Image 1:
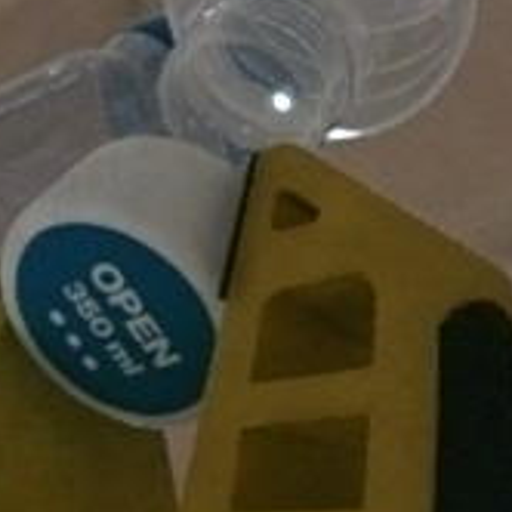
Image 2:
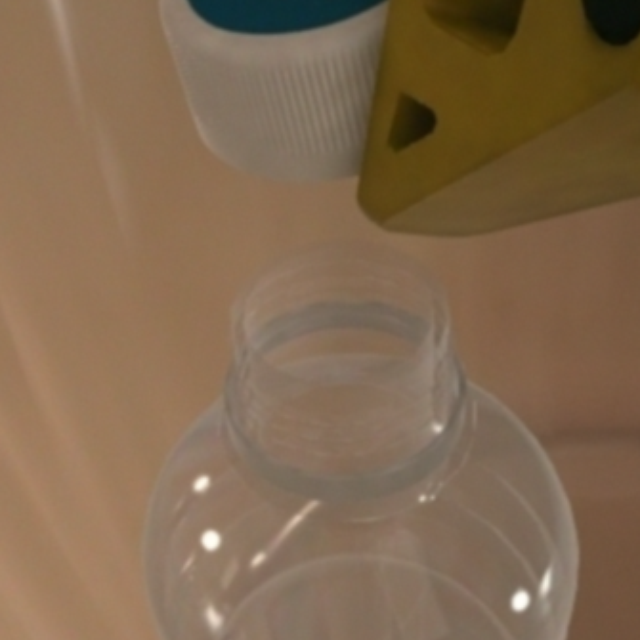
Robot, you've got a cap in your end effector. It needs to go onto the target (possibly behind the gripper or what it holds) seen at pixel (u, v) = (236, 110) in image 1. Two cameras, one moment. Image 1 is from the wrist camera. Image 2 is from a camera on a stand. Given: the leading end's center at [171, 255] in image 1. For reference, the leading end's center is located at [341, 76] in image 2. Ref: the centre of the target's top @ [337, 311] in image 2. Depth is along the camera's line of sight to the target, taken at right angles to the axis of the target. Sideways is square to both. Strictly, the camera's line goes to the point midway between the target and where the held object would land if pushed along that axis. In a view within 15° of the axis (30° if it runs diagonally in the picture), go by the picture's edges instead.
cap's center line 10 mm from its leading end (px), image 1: [132, 301]
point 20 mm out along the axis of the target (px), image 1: [185, 186]
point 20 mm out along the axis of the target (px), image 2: [329, 179]
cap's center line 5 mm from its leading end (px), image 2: [331, 35]
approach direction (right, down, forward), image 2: [0.17, 0.65, 0.74]
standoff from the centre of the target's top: 30.8 mm
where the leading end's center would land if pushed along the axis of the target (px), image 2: [352, 294]
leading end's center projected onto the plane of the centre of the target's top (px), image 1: [253, 124]
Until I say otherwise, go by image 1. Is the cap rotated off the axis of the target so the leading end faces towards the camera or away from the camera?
away
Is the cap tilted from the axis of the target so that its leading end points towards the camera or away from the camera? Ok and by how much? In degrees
away, 6°
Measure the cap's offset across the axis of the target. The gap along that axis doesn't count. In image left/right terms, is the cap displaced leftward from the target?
No
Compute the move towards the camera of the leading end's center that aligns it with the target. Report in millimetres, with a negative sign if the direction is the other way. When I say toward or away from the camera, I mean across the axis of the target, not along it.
0.6
